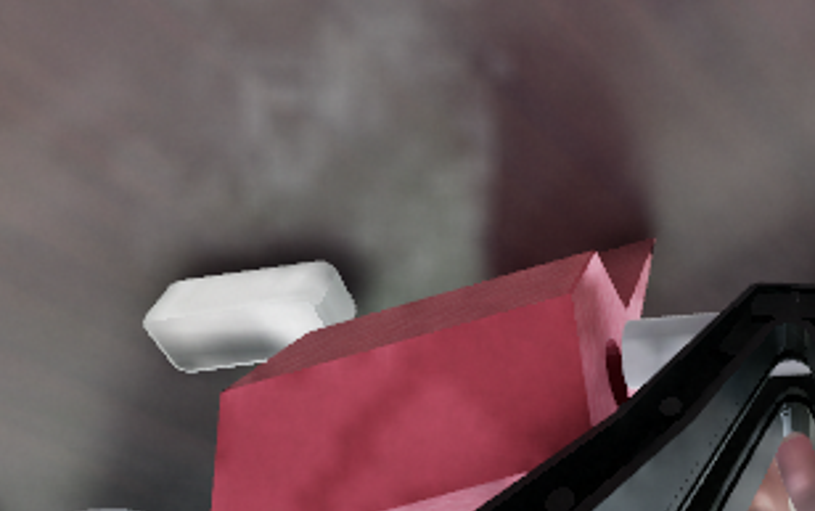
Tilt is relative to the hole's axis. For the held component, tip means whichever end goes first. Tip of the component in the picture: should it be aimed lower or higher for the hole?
lower

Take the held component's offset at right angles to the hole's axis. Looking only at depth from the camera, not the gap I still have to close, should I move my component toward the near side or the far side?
Toward the far side.

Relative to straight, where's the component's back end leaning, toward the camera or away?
It's leaning away from the camera.

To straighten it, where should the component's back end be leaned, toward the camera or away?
It should be leaned toward the camera.

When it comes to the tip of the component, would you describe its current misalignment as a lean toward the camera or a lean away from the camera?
Toward

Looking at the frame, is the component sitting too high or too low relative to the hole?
Too high

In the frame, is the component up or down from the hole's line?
It's up from the line in the frame.

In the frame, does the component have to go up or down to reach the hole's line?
It has to go down in the frame.
